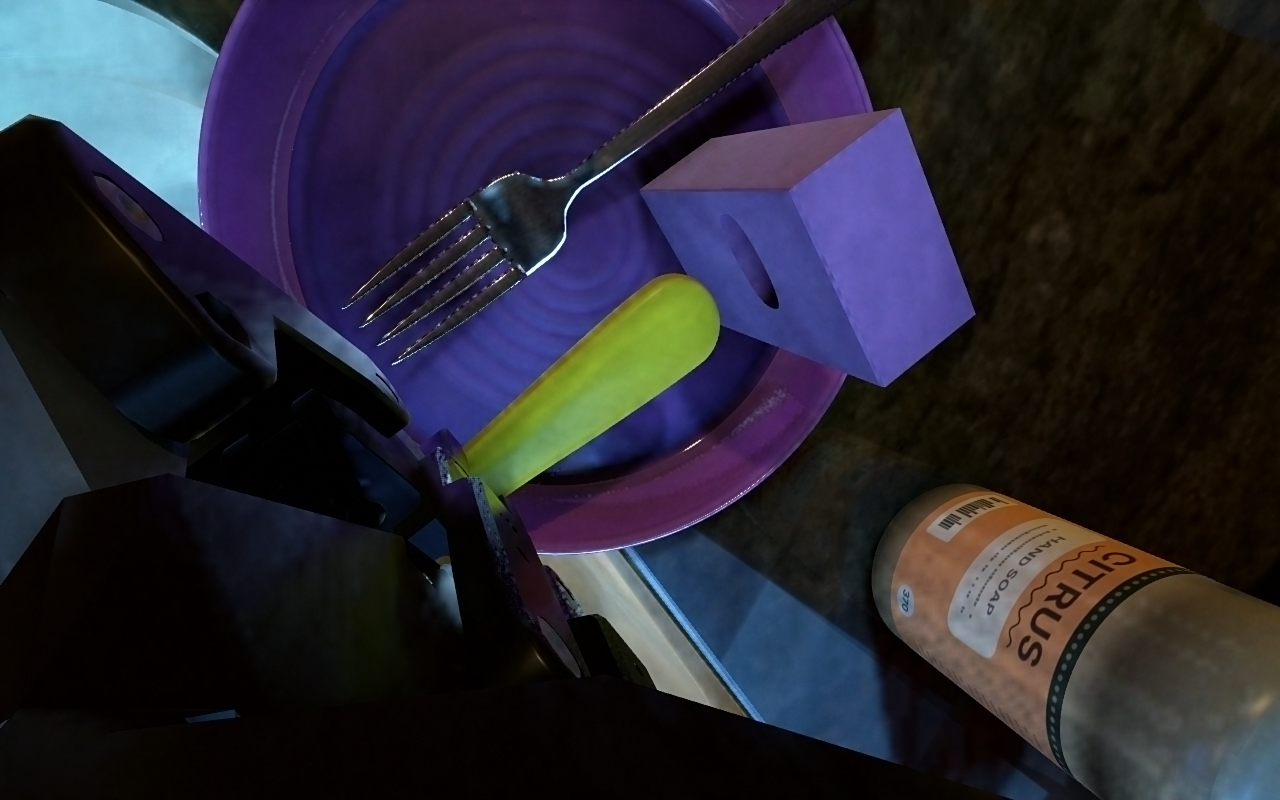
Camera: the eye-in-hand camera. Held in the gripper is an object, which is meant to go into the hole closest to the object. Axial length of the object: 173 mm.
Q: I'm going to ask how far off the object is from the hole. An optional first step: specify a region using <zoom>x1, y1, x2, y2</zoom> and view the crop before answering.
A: <zoom>420, 60, 860, 500</zoom>
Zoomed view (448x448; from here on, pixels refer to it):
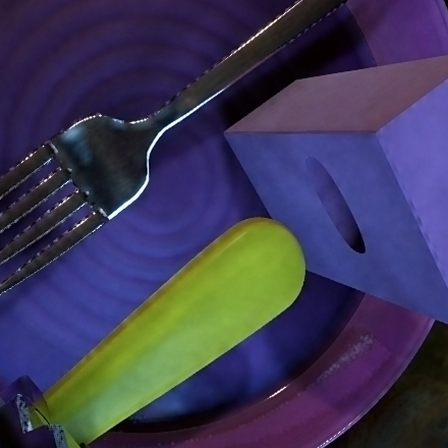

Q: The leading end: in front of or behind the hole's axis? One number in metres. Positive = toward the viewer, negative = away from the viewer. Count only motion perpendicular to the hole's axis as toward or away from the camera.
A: 0.0053

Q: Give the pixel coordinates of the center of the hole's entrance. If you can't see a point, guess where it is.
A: (335, 206)

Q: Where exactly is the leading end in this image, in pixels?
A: (296, 240)

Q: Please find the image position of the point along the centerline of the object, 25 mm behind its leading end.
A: (209, 306)

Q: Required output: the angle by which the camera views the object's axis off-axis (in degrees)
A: 73

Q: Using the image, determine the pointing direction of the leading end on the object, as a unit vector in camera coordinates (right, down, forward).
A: [0.78, -0.61, 0.11]

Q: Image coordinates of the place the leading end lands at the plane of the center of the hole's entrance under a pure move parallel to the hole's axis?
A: (344, 203)

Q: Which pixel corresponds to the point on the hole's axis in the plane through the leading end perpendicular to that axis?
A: (289, 241)
